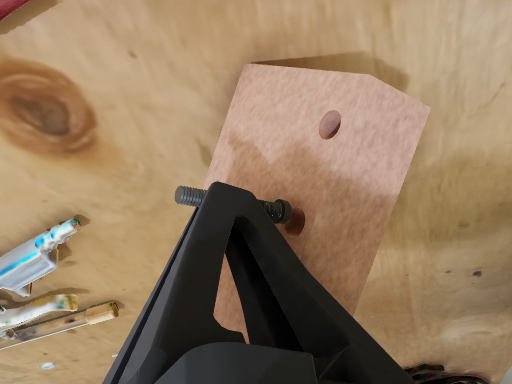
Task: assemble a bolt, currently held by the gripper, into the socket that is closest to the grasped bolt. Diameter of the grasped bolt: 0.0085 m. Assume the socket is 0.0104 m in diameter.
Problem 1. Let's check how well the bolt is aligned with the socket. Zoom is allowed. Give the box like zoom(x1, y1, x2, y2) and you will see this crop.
zoom(230, 150, 330, 250)
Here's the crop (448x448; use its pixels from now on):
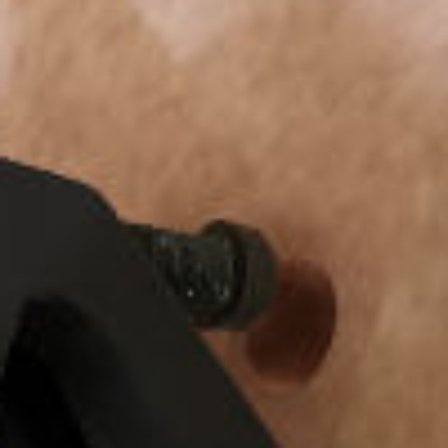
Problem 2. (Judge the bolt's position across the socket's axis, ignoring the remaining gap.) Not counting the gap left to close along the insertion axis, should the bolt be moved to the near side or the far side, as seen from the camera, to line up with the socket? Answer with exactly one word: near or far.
near
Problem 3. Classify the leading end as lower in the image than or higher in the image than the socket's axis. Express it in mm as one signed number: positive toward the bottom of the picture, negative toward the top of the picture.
-2.4
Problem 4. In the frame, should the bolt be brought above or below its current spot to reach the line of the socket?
Below
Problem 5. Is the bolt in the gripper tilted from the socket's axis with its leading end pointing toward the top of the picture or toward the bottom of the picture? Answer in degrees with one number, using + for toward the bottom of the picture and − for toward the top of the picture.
-4
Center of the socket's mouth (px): [290, 323]
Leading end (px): [255, 282]
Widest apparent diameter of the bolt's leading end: 110 px
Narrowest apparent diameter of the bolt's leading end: 64 px
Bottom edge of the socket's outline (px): [273, 390]
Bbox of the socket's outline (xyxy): [245, 257, 337, 391]
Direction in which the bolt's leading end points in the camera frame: [0.83, 0.16, 0.53]
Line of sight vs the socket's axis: 50°
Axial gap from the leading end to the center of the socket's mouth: 2.2 mm
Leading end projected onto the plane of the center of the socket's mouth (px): [276, 287]
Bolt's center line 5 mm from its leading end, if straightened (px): [205, 269]
